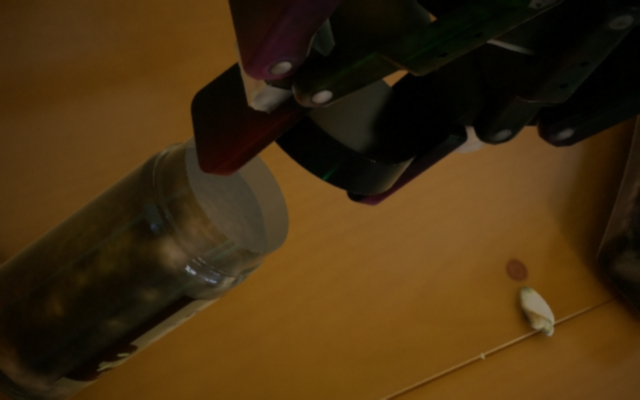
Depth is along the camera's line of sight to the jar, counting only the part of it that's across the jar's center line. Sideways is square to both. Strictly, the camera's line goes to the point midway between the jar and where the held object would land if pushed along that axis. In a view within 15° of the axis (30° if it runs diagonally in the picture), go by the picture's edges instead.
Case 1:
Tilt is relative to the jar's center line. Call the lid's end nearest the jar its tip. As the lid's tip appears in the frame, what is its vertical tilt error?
Tip tilted down
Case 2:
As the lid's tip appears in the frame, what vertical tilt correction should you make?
Tip tilted up
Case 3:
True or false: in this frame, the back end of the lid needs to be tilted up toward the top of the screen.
False
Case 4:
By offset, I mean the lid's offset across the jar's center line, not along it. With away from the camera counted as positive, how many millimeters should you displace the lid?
1.9 mm
